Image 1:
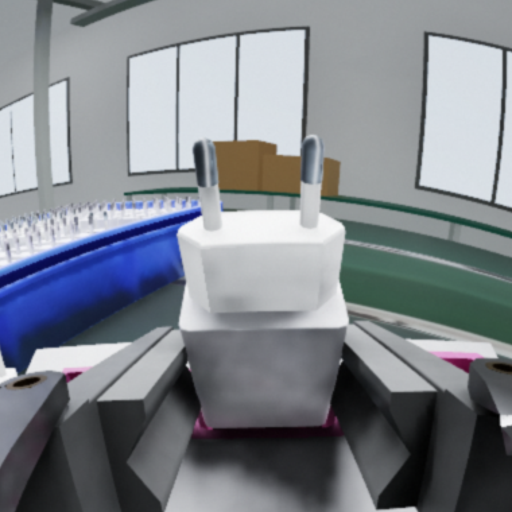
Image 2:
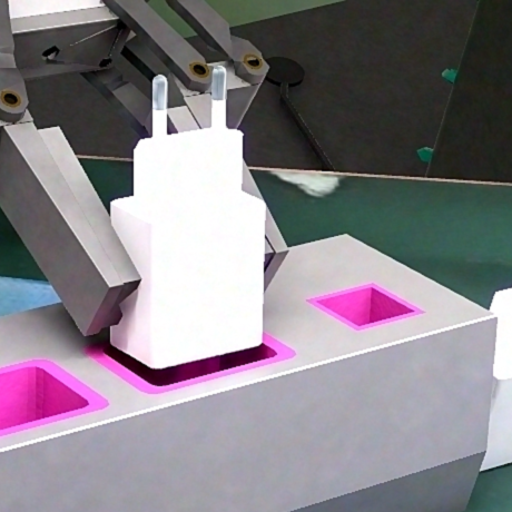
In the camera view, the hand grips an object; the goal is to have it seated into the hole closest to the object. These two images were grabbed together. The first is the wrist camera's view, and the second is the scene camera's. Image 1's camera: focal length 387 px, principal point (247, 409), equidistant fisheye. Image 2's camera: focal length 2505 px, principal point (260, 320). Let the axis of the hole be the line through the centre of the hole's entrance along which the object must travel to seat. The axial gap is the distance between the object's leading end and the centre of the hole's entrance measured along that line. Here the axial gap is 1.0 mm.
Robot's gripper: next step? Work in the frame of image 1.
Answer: Swing the object's back end 3.3 degrees away from the camera, pivoting on its leading end. Move the object 3 mm away from the camera. Then guide it straight in.
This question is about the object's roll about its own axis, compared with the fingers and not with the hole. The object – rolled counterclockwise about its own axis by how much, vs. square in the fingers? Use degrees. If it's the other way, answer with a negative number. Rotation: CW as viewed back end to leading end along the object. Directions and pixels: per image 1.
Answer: -0.4
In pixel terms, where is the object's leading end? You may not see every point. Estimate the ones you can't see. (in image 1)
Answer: (265, 394)
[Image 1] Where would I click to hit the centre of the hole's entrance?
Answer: (265, 389)
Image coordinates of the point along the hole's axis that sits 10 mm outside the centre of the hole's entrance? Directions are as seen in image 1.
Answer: (266, 369)
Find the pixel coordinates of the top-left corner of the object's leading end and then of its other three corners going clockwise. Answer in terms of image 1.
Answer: (208, 365), (319, 363), (327, 427), (203, 429)
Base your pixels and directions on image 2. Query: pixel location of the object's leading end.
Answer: (186, 344)
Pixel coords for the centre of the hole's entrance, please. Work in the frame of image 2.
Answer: (190, 351)
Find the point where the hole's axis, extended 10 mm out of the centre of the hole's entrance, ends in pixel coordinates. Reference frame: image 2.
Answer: (191, 319)
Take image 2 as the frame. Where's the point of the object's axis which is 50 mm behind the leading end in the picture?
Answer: (188, 175)
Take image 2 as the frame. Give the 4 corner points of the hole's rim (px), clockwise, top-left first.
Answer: (97, 349), (221, 317), (282, 354), (156, 388)
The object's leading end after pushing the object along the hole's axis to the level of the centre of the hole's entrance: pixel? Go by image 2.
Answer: (185, 348)
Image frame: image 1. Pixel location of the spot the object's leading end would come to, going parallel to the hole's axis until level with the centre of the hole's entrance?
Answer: (265, 396)
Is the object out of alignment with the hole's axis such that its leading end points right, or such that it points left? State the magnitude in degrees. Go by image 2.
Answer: right, 0.7 degrees
